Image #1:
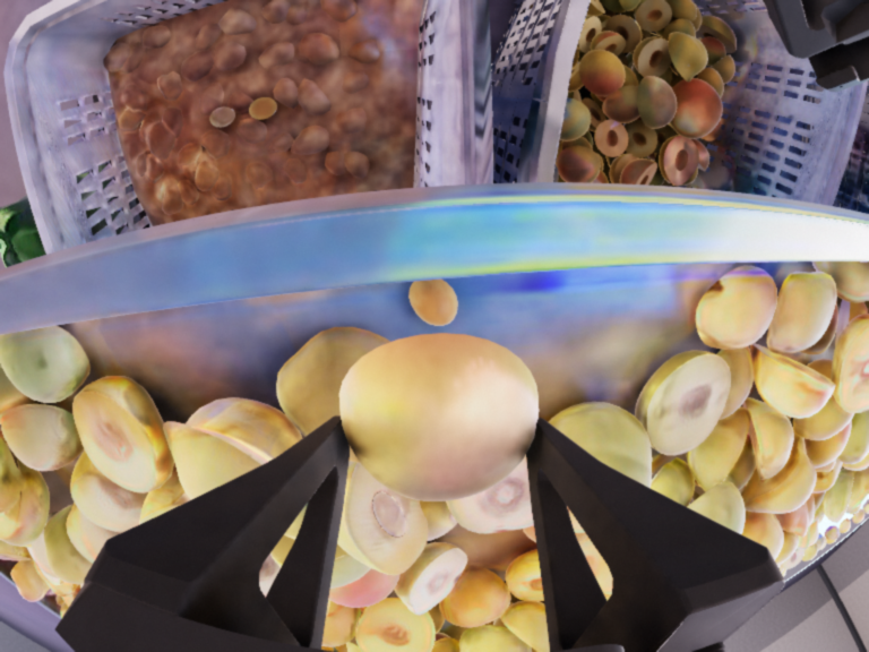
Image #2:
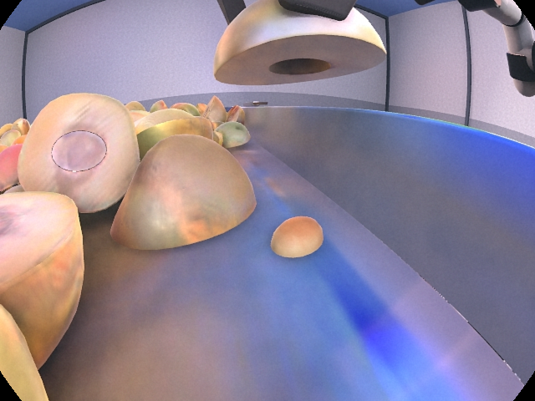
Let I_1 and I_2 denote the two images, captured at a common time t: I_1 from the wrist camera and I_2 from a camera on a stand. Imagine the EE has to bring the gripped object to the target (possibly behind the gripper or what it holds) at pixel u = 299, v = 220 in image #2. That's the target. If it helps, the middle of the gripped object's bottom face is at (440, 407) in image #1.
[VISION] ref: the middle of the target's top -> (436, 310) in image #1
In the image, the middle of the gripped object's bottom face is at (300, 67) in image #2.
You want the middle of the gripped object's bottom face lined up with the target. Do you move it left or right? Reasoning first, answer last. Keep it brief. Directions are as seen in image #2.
Leading end at (300, 67), target at (299, 220)
Gap along the axis ≈ 53.3 mm
Pushed straight on, it lands at (295, 214)
Its miss has a component of 5.2 px left
Scale that way ≈ 2.66 px/mm
Offset = 5.2 / 2.66 = 2.0 mm
Answer: right

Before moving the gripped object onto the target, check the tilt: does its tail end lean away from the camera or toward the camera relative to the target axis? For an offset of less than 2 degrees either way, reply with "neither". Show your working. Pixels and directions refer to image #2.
If it were straight, the gripped object would be seen about 101° from end-on
It's seen about 104° from end-on
Its tail end leans 104 - 101 = 3° away from the camera, so its leading end points toward the camera
Answer: away

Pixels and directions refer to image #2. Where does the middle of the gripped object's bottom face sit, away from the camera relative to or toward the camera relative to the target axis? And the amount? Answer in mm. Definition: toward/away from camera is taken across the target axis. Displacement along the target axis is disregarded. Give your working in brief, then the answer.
Image #2: leading end at (300, 67), target at (299, 220)
Image #1: leading end at (440, 407), target at (436, 310)
Let g be the gap along the axis, d the offset away from image #2's camera, and s the offset to the right in image #2
s ≈ -1.9 mm
In image #2 it looks 48.8 mm out along the axis: 0.87 g + 0.49 d + 0.01 s = 48.8
In image #1 it looks -5.2 mm across the axis (right is positive): -0.83 d + 0.55 s = -5.2
Solving: g = 53.3 mm, d = 5.0 mm
Answer: 5.0 mm away

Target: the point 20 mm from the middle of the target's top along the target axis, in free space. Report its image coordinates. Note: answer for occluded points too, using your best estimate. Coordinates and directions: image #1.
(443, 339)

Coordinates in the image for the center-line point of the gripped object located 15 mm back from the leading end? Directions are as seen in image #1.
(440, 452)

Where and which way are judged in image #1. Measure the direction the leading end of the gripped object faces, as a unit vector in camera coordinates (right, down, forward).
[0.01, -0.64, 0.77]

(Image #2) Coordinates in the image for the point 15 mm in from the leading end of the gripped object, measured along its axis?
(293, 28)

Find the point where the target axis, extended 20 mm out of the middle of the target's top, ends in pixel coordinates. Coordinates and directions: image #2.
(303, 167)

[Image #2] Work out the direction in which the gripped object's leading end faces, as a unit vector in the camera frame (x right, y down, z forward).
[0.15, 0.93, 0.32]

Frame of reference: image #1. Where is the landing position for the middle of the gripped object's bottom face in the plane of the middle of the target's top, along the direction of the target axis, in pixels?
(422, 311)
